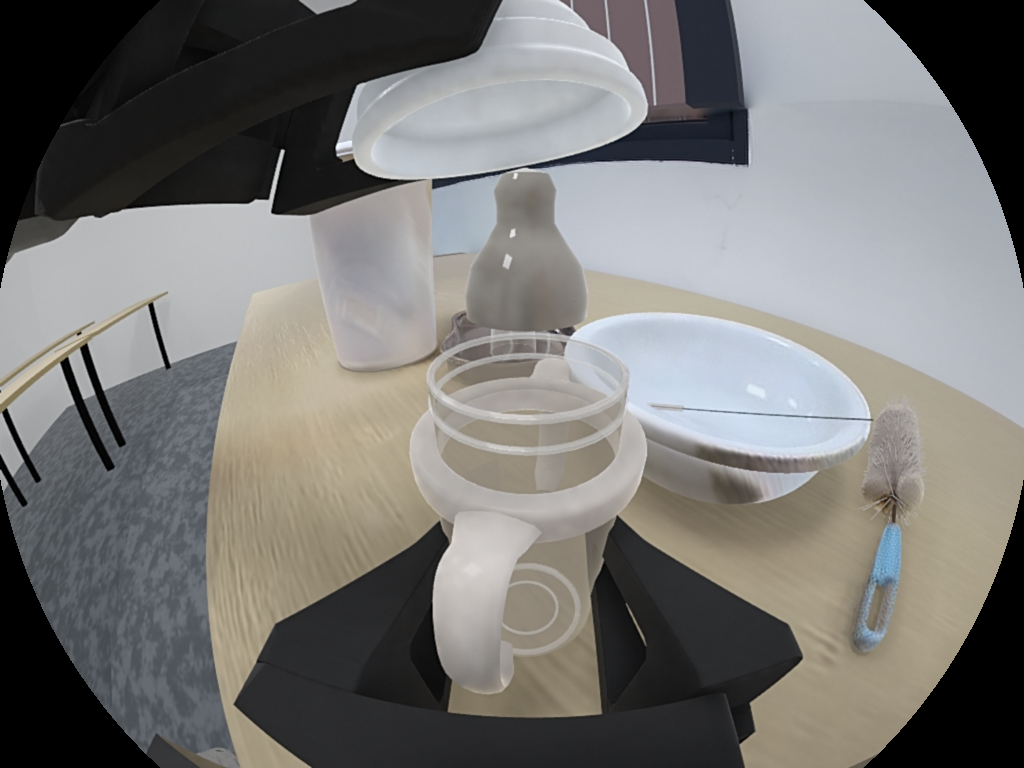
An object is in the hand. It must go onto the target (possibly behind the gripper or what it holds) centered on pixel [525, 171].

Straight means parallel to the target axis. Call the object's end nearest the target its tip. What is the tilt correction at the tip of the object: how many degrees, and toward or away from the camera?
5° away from the camera
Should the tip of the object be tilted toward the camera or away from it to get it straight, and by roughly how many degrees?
Away from the camera, 5°
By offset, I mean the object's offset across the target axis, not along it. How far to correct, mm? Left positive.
-4.0 mm
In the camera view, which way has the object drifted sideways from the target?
To the left
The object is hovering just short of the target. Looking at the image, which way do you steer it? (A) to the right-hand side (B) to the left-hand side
A
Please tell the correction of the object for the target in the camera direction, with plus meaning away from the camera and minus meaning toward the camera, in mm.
+5.7 mm
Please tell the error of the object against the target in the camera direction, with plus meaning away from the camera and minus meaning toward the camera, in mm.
-5.7 mm
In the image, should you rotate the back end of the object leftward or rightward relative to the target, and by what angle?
Rightward, 9°
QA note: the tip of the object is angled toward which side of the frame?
Right
